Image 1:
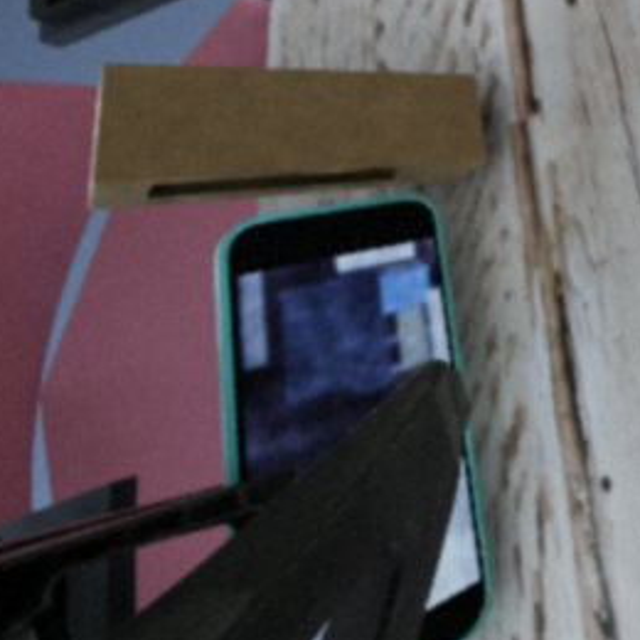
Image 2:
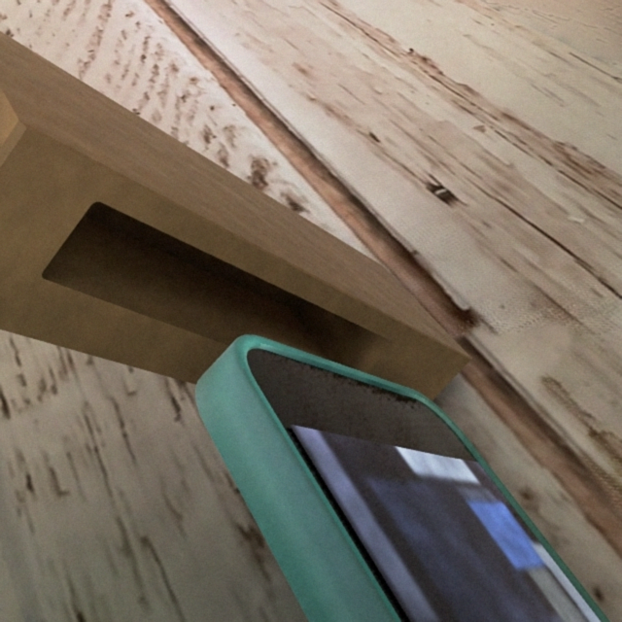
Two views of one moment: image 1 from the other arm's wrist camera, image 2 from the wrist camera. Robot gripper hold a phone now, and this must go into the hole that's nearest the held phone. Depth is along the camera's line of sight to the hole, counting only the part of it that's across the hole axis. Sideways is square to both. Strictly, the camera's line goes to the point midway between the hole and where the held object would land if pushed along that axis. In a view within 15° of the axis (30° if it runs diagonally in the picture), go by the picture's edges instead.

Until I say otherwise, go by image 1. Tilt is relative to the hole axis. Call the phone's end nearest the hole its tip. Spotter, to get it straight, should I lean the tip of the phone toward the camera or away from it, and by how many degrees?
Away from the camera, 4.8°
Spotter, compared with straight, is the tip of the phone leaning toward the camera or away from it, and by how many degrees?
Toward the camera, 4.8°
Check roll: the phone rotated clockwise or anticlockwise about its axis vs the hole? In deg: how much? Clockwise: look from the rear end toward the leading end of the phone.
clockwise, 0.2 degrees
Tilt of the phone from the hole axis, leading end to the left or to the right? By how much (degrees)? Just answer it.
left, 2.4 degrees
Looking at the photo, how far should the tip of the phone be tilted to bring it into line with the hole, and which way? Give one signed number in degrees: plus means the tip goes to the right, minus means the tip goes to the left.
2.4°
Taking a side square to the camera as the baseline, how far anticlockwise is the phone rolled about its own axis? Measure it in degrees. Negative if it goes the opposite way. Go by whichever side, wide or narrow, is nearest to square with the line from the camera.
-15.5
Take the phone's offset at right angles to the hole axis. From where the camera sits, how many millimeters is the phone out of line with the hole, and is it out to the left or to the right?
15.4 mm, to the right
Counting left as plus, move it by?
15.4 mm
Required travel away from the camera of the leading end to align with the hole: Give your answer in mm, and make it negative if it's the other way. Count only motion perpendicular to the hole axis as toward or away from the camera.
-5.6
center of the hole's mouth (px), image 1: (288, 181)
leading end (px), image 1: (335, 206)
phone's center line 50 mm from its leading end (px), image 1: (347, 336)
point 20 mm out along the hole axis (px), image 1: (289, 232)
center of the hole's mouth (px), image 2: (254, 317)
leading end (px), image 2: (328, 381)
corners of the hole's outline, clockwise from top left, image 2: (95, 199), (394, 342), (352, 389), (37, 278)
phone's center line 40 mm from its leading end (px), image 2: (449, 559)
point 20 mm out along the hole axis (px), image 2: (306, 389)
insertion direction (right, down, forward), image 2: [-0.49, -0.61, 0.62]
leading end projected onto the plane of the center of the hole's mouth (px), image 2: (301, 345)
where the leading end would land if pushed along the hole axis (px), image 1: (334, 179)
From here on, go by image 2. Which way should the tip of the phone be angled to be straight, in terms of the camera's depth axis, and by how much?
Away from the camera, 4.7°
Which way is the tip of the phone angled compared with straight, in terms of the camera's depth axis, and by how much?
Toward the camera, 4.7°
